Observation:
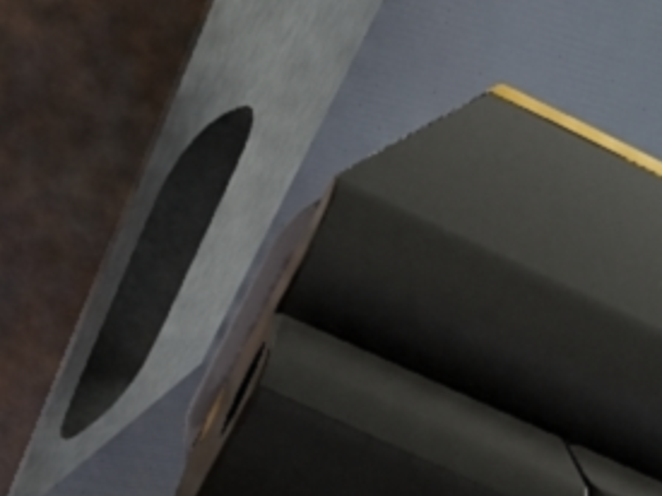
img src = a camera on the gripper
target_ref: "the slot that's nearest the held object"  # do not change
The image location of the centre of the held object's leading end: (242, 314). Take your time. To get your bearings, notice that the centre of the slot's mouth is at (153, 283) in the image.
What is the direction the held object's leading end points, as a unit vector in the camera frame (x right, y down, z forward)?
[-0.80, -0.58, 0.17]

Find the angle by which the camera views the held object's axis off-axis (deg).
77

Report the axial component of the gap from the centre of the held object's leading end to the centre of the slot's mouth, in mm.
11.9

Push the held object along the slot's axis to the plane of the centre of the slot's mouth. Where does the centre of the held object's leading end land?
(171, 265)

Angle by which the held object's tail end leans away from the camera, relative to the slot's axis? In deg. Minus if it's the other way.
-2

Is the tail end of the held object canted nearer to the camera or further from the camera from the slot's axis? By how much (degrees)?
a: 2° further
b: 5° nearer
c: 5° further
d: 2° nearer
d

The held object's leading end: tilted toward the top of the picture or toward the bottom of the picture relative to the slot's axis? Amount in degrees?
1° up

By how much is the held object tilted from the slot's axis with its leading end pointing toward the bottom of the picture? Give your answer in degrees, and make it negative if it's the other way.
-1

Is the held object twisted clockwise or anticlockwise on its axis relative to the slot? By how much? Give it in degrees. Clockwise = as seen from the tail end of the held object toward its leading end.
1° anticlockwise

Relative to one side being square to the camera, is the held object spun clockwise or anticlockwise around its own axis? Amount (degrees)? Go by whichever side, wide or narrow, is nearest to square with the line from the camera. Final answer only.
36° anticlockwise

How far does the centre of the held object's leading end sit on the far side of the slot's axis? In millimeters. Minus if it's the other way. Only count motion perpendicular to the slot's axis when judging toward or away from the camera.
1.9

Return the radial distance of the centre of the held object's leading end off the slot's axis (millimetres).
3.9
